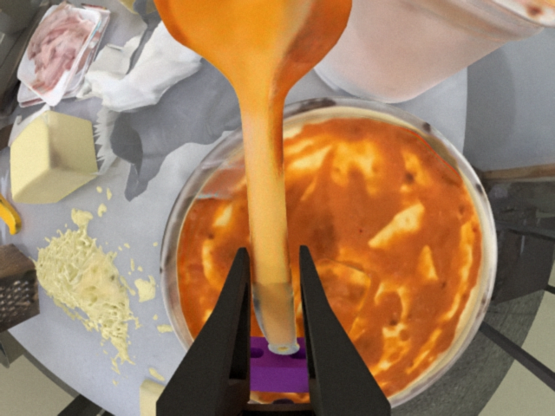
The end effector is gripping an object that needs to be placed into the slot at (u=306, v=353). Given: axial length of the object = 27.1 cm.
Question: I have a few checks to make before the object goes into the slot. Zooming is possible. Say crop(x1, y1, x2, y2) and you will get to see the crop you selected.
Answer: crop(210, 280, 330, 400)
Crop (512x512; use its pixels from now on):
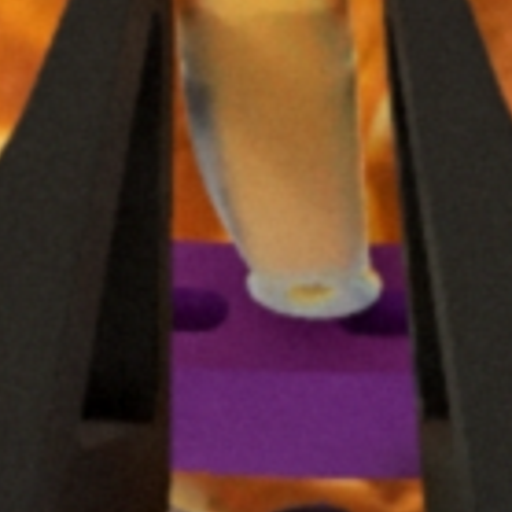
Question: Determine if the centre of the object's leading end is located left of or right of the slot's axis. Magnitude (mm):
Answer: left, 16 mm
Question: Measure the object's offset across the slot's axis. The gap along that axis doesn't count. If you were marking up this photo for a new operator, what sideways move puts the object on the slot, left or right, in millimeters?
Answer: Right, 16 mm
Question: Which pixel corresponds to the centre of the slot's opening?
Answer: (410, 313)
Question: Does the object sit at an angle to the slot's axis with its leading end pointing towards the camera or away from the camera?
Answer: away
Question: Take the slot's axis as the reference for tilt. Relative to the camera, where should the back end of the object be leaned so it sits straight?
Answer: Away from the camera
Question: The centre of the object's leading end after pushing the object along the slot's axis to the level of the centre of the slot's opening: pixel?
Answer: (319, 319)
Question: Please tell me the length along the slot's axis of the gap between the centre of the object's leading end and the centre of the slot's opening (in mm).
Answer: 3 mm
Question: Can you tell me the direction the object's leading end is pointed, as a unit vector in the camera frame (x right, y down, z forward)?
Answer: [0.09, 0.84, 0.54]
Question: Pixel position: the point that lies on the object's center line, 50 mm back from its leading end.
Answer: (294, 165)
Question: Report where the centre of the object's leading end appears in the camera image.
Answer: (318, 310)
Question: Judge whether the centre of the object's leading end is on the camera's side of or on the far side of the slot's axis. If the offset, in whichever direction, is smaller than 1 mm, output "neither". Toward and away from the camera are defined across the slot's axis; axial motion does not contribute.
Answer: neither
